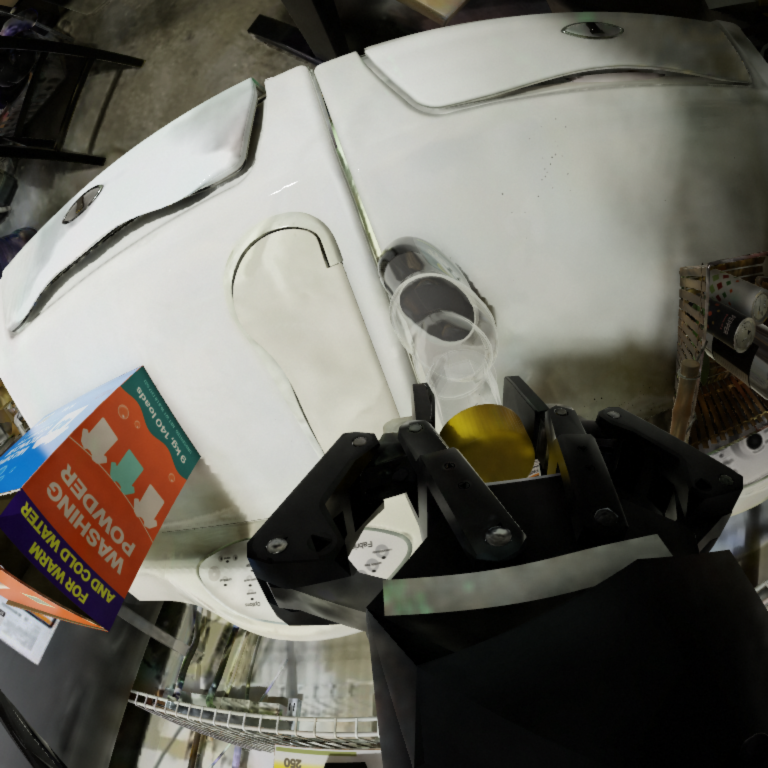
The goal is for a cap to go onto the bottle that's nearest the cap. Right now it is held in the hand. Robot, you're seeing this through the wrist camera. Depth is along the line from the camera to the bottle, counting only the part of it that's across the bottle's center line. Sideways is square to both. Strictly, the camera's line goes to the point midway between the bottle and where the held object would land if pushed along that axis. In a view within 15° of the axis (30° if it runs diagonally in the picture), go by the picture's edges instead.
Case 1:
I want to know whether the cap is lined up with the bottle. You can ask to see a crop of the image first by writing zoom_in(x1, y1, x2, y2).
zoom_in(410, 310, 590, 490)
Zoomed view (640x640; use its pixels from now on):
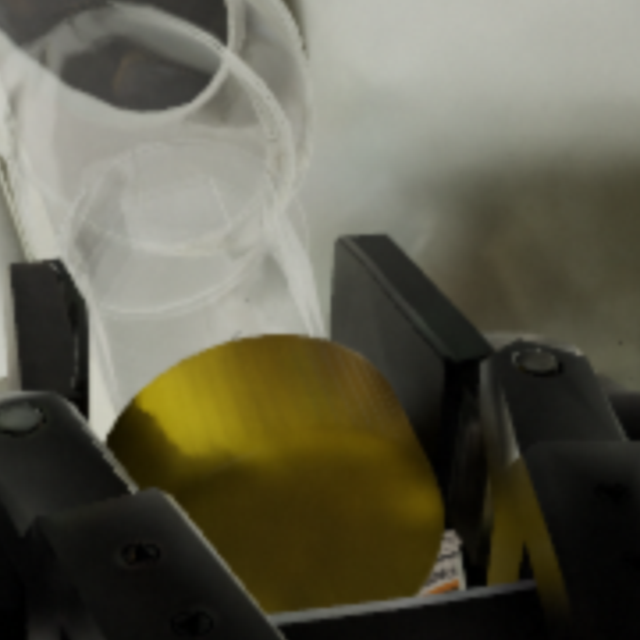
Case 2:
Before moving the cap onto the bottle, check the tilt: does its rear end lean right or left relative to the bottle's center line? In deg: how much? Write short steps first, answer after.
Leading end at [251, 464]
10 mm back along its center line: [273, 525]
If it were straight, that would be at [270, 523]
The difference has a component of 2.2 px right
At about 9.66 px/mm, that's 2.2 / 9.66 = 0.2 mm
Its rear end leans asin(0.2 / 10) = 1° that way, so its leading end points left
Answer: right, 1°
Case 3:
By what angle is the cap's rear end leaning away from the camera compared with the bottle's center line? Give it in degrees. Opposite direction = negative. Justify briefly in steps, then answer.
Leading end at [251, 464]
10 mm back along its center line: [273, 525]
If it were straight, that would be at [270, 523]
The difference has a component of 3.0 px farther from the camera
At about 7.11 px/mm, that's 3.0 / 7.11 = 0.4 mm
Its rear end leans asin(0.4 / 10) = 2° that way, so its leading end points closer to the camera
Answer: 2
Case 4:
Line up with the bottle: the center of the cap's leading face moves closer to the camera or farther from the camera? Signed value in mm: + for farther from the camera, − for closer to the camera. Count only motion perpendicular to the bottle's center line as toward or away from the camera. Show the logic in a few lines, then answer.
Leading end at [251, 464], bottle at [207, 335]
Gap along the axis ≈ 17.4 mm
Pushed straight on, it lands at [223, 376]
Its miss has a component of 43.7 px farther from the camera
Scale that way ≈ 6.94 px/mm
Offset = 43.7 / 6.94 = 6.3 mm
Answer: -6.3
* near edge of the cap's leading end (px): [213, 342]
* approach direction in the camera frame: [0.02, -0.48, 0.88]
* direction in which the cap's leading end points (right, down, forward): [-0.02, -0.51, 0.86]
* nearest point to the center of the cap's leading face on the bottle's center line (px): [235, 421]
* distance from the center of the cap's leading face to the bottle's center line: 6.3 mm
